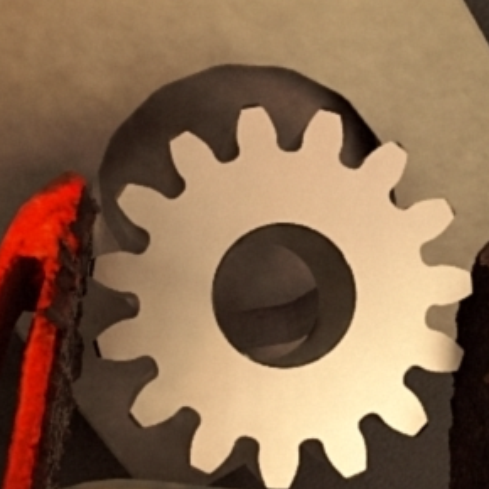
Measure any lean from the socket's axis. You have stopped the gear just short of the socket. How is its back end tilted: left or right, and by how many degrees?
Right, 6°

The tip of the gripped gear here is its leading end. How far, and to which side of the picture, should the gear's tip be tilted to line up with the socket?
6° to the right

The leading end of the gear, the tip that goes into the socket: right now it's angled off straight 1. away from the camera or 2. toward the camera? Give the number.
1

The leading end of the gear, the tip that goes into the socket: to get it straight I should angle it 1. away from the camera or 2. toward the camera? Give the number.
2
